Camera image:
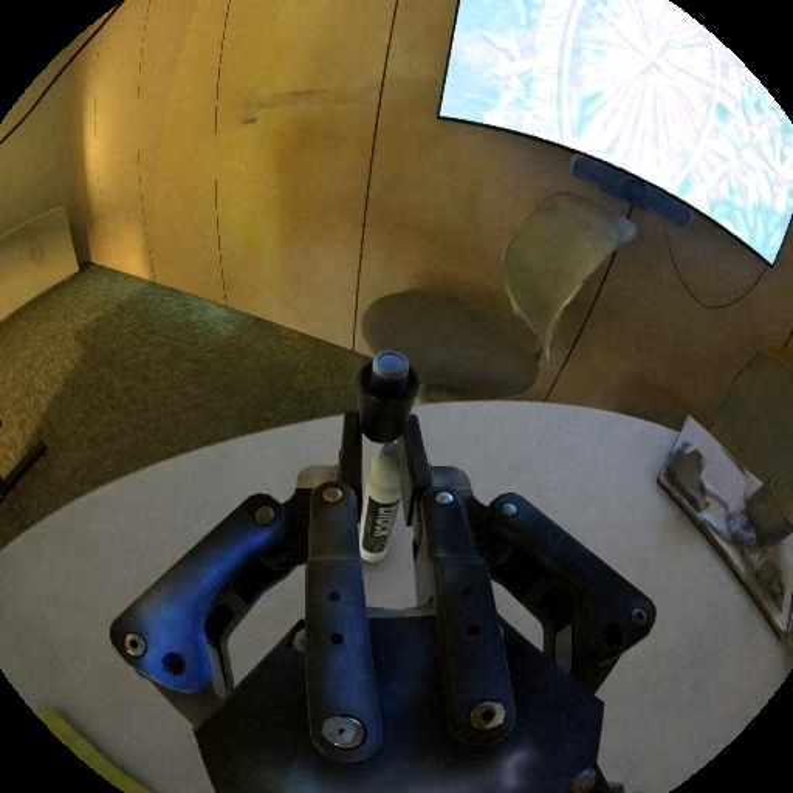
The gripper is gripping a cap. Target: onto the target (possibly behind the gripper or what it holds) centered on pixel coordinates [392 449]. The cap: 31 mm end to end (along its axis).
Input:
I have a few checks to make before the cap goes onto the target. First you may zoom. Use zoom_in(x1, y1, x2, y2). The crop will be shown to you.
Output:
zoom_in(250, 340, 420, 510)
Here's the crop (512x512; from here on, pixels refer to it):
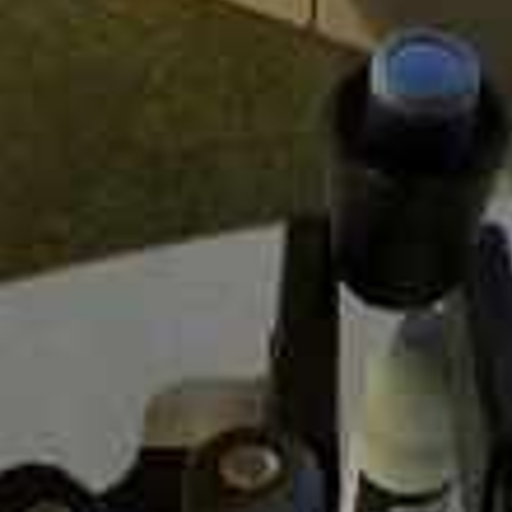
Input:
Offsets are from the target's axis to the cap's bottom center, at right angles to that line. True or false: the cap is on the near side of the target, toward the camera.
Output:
True
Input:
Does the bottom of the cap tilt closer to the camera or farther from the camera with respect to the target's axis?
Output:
Farther
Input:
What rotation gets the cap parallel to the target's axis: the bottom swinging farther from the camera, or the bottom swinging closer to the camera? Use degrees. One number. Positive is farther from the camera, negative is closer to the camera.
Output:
-6
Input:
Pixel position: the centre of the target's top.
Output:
(430, 330)
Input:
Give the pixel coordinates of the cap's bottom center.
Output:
(398, 259)
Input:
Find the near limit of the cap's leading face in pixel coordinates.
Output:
(388, 314)
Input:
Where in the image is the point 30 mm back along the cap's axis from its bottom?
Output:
(426, 67)
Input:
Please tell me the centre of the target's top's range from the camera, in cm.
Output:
13.1 cm
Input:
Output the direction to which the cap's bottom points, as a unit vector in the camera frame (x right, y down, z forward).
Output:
[-0.12, 0.66, 0.74]
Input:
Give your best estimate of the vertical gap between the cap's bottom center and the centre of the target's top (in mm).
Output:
16.5 mm
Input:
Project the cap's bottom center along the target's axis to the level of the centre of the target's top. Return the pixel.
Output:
(385, 345)
